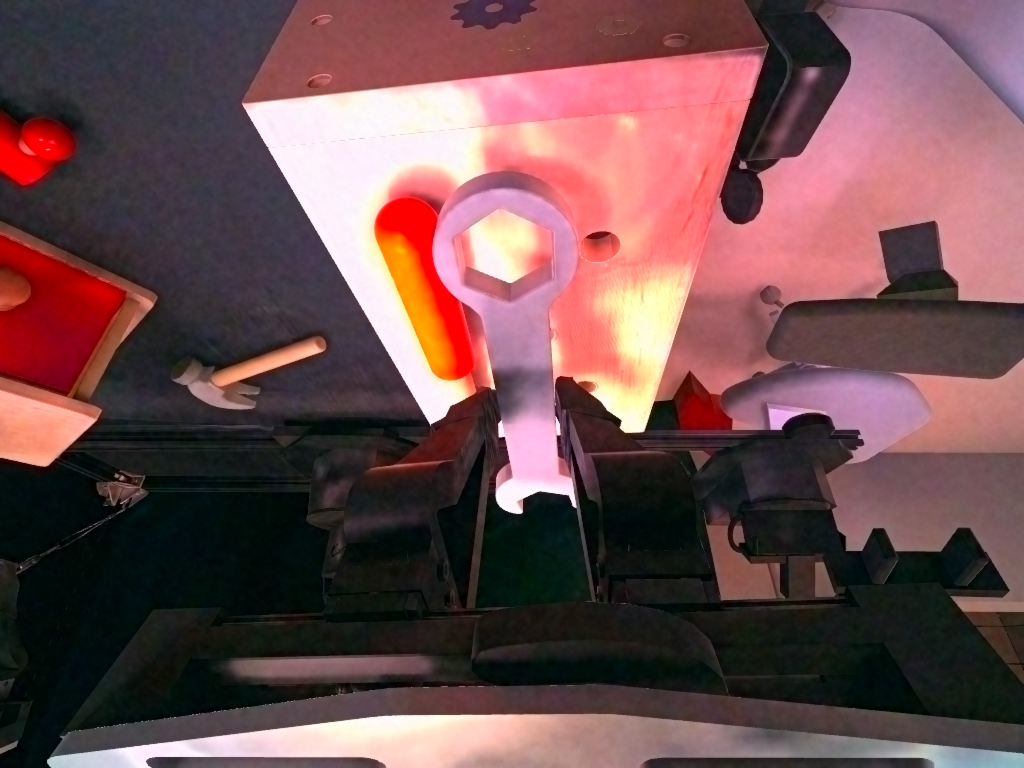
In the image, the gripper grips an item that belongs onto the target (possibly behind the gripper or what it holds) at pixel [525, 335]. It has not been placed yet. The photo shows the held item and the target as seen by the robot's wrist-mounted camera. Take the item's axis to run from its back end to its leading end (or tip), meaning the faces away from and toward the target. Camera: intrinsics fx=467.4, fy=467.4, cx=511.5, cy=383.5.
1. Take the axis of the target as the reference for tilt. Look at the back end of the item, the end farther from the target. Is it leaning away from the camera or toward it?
Toward it
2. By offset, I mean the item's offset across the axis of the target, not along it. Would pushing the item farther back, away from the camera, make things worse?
No
